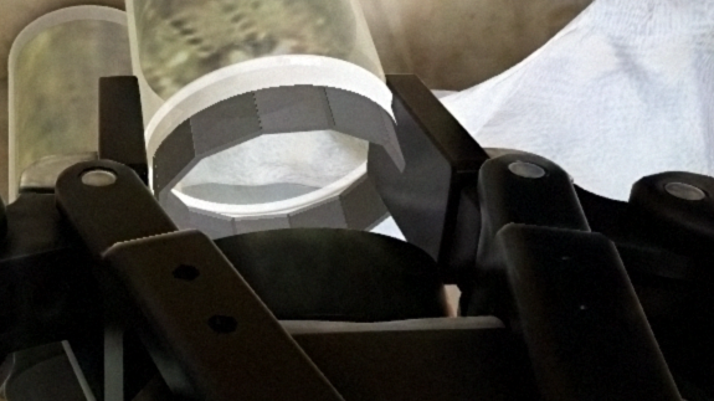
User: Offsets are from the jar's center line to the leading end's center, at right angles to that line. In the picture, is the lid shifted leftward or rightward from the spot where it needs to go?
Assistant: It's shifted leftward.
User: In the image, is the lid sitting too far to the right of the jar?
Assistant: No
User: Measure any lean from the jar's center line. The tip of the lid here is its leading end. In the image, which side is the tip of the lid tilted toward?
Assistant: Right
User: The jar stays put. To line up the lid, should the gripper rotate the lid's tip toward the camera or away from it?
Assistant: Rotate the tip 5° away from the camera.
